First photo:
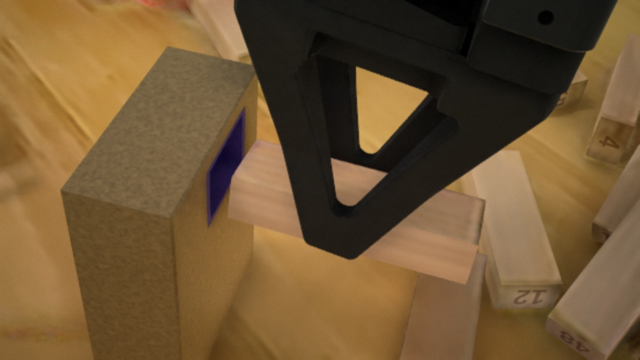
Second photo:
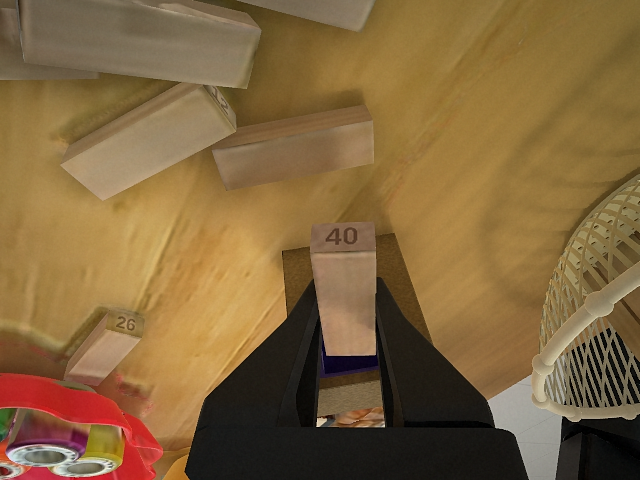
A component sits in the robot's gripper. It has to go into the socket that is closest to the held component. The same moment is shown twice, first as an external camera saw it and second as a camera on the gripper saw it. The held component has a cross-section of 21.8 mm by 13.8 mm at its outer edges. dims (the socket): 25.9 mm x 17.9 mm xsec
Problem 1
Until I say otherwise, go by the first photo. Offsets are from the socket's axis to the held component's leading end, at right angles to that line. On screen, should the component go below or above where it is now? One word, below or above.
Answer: above
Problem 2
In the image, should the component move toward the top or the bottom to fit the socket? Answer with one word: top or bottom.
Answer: top
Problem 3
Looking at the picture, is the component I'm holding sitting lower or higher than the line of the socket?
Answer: lower
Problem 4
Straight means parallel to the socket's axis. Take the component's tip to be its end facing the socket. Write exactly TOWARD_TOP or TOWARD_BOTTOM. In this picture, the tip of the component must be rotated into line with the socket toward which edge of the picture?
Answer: TOWARD_BOTTOM
